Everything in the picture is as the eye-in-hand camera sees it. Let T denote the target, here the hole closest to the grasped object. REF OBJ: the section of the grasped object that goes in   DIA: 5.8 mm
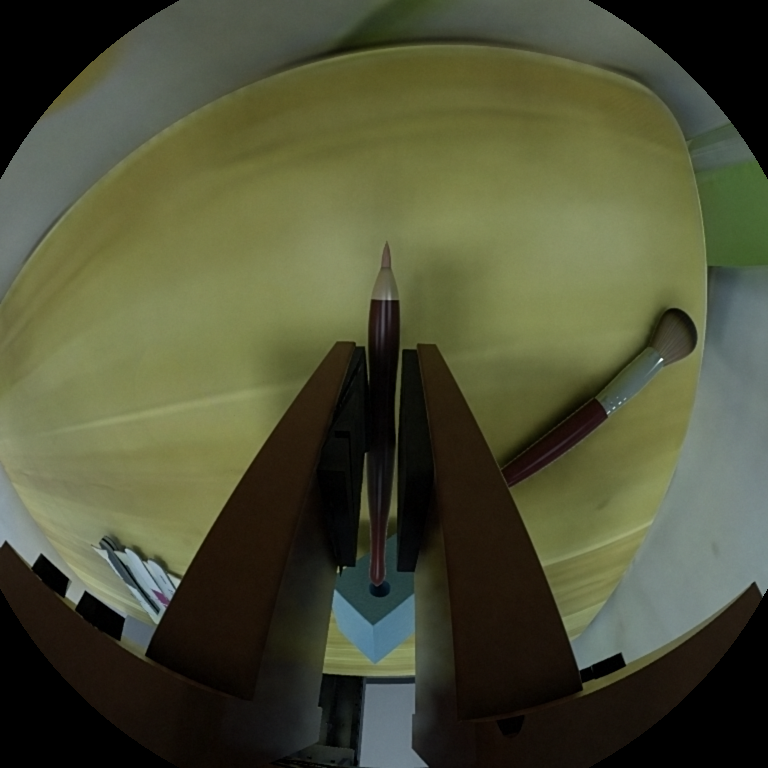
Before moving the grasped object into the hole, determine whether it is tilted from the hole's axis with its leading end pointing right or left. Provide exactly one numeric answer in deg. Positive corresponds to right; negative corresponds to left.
-1
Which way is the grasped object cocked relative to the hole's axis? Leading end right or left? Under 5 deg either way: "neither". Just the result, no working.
neither
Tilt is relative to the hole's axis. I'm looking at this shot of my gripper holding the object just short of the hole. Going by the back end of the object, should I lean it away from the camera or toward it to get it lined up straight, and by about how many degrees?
Toward the camera, 3°
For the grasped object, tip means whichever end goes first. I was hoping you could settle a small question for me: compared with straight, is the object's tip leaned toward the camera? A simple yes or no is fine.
Yes
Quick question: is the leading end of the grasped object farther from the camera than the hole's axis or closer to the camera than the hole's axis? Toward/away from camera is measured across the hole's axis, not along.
closer
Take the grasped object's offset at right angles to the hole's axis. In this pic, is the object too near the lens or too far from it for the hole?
Too near
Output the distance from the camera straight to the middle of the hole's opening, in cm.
13.9 cm
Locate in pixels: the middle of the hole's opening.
(379, 588)
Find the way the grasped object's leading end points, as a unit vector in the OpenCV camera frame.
[-0.03, 0.95, 0.31]
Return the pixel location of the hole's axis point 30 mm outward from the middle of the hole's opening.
(379, 548)
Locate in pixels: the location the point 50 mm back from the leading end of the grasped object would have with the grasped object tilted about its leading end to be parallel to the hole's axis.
(376, 489)
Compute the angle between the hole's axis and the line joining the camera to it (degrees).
30 deg
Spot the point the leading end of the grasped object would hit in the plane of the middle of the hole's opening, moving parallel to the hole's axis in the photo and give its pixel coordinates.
(377, 605)
